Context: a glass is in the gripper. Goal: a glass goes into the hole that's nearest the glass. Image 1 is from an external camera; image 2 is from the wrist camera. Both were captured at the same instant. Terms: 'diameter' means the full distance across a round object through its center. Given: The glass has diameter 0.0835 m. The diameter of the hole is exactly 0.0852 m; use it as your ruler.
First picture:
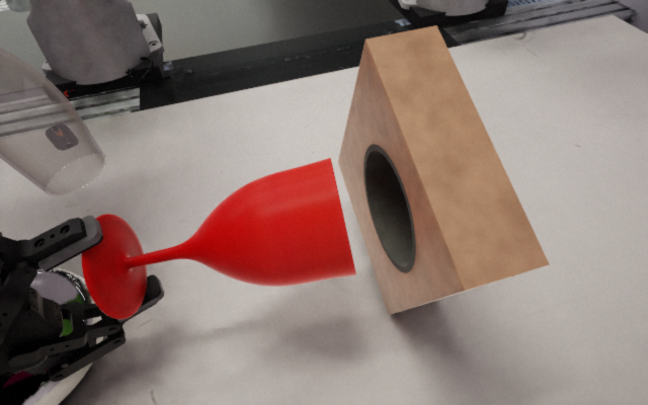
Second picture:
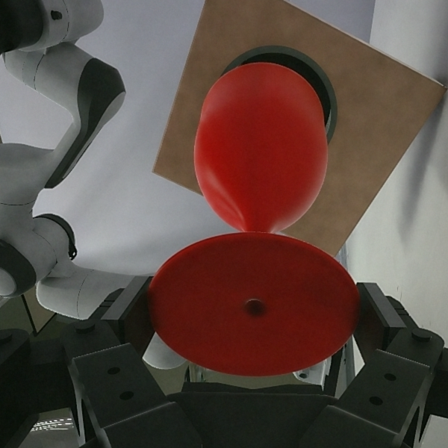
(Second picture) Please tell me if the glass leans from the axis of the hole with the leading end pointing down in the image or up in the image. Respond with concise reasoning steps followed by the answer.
Leading end at (262, 126)
50 mm back along its center line: (260, 161)
If it were straight, that would be at (250, 149)
The difference has a component of 12.6 px down in the image
At about 1.67 px/mm, that's 12.6 / 1.67 = 7.5 mm
Its rear end leans asin(7.5 / 50) = 9° that way, so its leading end points up in the image
Answer: up

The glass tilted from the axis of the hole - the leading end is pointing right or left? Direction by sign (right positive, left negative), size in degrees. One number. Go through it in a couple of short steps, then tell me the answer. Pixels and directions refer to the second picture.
Leading end at (262, 126)
50 mm back along its center line: (260, 161)
If it were straight, that would be at (250, 149)
The difference has a component of 10.3 px right
At about 1.71 px/mm, that's 10.3 / 1.71 = 6.0 mm
Its rear end leans asin(6.0 / 50) = 7° that way, so its leading end points left
Answer: -7

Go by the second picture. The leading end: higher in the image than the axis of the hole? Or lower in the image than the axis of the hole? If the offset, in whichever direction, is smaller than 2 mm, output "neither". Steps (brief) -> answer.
Leading end at (262, 126), hole at (273, 115)
Gap along the axis ≈ 32.1 mm
Pushed straight in, it lands at (268, 115)
Its miss has a component of 0.7 px down in the image
Scale that way ≈ 1.36 px/mm
Offset = 0.7 / 1.36 = 0.5 mm
Answer: neither
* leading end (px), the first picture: (343, 216)
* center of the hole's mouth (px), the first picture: (386, 208)
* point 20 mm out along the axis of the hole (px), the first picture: (360, 215)
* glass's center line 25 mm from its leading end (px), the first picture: (309, 223)
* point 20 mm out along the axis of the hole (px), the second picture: (270, 121)
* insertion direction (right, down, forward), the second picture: [0.13, -0.50, 0.86]
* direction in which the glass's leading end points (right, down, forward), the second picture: [0.00, -0.63, 0.78]
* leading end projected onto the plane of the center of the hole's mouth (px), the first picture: (386, 204)

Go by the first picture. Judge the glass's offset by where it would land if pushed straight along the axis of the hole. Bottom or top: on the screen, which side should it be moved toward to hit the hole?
bottom

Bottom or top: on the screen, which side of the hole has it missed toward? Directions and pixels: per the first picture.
top

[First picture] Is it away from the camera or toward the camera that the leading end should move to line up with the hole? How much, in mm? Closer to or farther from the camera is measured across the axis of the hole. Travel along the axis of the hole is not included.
away, 2.5 mm
